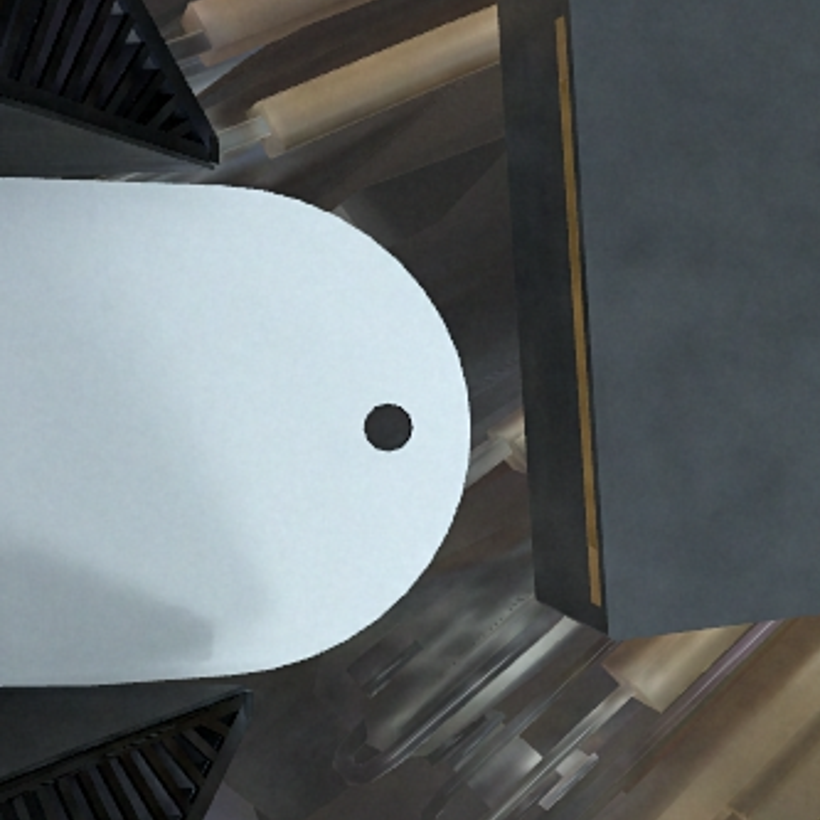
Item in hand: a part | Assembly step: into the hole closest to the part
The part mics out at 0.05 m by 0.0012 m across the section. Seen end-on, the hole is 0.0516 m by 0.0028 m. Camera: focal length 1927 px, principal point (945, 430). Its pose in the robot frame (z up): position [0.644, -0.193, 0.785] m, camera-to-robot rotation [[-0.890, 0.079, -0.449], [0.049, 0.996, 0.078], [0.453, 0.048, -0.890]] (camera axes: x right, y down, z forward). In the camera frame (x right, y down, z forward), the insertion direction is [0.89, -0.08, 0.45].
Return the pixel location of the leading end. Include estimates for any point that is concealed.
(469, 426)

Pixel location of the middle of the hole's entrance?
(578, 314)

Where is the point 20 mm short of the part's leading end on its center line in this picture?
(276, 429)

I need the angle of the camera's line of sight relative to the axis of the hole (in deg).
74

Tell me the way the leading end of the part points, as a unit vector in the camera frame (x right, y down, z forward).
[0.88, -0.02, 0.47]

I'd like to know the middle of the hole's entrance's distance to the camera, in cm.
21.6 cm

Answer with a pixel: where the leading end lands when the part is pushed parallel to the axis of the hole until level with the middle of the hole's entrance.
(580, 417)

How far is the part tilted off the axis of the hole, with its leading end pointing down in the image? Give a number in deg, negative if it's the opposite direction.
3

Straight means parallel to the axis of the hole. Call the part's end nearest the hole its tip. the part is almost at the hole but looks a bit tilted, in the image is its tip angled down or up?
its tip is angled down.

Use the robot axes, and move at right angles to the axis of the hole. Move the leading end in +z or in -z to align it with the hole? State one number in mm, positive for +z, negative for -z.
2

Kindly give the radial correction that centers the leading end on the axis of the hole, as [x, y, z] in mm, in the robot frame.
[0.0, -11.4, 1.9]

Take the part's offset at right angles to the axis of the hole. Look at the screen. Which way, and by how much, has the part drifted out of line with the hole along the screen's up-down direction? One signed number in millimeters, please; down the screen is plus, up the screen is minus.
+11 mm

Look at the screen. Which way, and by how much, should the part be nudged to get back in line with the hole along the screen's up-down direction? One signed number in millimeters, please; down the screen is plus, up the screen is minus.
-11 mm

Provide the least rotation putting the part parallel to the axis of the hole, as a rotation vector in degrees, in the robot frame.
[0, 1, 4]

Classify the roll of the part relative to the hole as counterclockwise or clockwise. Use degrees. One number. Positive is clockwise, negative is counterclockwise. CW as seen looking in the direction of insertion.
-4

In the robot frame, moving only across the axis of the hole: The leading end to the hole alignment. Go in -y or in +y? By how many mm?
11 mm -y

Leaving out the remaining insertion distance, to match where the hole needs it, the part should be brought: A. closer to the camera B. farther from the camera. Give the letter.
A

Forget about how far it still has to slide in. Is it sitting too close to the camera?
No

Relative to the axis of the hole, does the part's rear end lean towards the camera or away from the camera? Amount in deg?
1° towards
